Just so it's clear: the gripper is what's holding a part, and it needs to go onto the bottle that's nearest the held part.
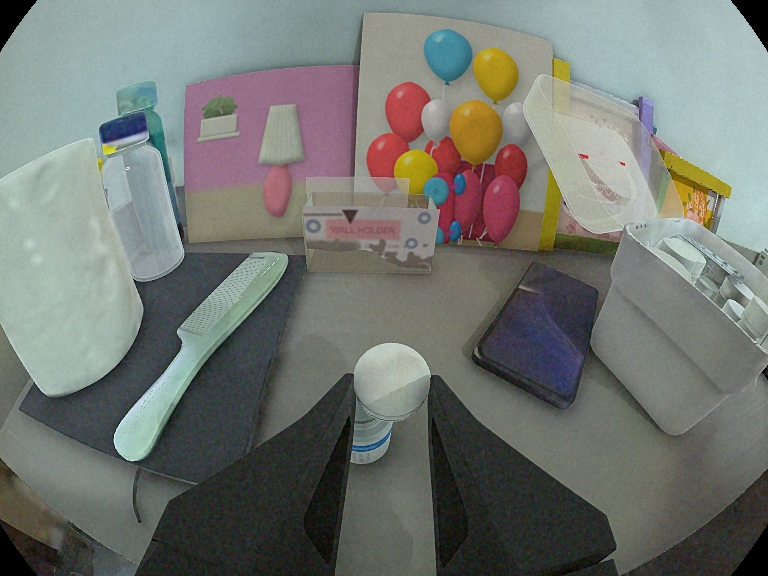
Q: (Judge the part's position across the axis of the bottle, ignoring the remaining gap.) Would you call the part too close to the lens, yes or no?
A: Yes
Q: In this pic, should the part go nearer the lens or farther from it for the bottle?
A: Farther
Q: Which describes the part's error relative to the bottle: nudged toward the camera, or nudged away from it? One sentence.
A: It's nudged toward the camera.
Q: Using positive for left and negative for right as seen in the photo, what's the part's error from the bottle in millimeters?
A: -12 mm
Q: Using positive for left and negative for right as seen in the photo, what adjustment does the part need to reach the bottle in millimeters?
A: +12 mm
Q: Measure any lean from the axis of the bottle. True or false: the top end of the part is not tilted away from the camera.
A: True
